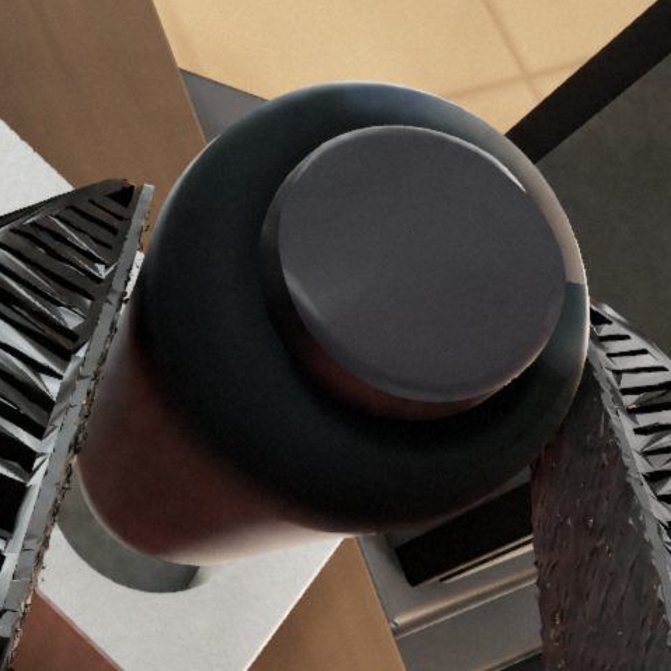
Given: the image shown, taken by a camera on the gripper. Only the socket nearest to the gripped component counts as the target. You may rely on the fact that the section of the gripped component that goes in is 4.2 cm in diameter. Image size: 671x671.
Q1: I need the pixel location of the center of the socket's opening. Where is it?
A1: (157, 476)

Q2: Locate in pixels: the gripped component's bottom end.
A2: (178, 456)

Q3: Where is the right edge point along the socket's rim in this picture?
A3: (263, 489)

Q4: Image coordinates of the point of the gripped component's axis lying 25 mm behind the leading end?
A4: (206, 433)

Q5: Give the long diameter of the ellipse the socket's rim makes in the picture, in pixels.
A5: 231

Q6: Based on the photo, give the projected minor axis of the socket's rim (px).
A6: 212

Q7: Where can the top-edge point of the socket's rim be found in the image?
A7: (162, 367)

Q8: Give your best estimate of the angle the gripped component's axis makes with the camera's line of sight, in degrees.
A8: 13

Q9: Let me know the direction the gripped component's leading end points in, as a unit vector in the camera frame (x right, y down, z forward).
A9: [-0.25, 0.34, 0.91]

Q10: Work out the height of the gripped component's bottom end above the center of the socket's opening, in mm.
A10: 12.7

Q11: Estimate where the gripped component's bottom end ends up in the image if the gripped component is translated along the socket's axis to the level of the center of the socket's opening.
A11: (155, 475)

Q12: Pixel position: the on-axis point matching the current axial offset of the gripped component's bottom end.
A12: (180, 457)

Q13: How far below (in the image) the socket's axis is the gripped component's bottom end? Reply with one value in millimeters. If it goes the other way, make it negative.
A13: -0.1

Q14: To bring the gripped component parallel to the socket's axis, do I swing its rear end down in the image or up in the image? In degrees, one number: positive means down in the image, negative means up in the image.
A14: -8

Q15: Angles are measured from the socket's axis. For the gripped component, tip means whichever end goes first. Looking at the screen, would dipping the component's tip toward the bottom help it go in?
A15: Yes

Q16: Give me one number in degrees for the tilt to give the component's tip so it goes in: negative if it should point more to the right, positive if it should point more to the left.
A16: +9°

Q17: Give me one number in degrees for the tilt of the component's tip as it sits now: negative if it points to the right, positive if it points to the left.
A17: -9°

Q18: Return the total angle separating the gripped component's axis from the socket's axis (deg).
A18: 12
